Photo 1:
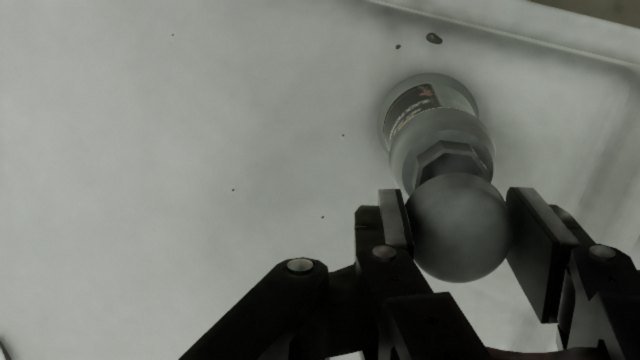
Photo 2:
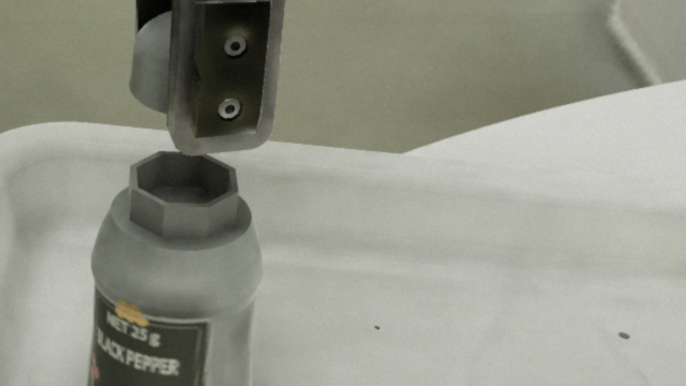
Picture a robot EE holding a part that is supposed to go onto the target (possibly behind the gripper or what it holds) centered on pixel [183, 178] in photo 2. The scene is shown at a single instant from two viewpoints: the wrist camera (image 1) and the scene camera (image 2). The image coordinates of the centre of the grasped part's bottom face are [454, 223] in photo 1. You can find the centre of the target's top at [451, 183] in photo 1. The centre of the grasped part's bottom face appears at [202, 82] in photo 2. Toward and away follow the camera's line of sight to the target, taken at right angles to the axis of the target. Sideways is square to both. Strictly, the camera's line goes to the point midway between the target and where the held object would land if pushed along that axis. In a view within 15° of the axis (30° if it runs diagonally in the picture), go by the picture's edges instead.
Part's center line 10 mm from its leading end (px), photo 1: [460, 237]
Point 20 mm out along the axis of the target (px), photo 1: [462, 209]
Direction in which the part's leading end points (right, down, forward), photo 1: [0.04, -0.32, 0.95]
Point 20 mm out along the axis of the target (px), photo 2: [189, 99]
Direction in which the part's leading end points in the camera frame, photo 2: [-0.01, 0.86, 0.51]
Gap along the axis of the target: 26 mm
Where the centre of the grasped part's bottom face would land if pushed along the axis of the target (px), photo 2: [194, 185]
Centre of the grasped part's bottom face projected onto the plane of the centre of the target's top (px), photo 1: [441, 187]
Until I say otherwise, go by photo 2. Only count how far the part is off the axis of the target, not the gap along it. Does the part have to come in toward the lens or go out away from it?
out
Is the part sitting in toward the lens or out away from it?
in
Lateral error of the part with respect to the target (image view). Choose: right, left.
Right
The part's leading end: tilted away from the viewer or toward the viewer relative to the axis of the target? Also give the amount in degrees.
0°
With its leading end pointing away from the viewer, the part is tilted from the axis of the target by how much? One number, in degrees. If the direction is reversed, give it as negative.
0
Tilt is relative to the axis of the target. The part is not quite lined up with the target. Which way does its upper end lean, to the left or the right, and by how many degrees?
To the left, 5°
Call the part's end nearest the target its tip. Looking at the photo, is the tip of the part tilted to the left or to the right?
To the right.
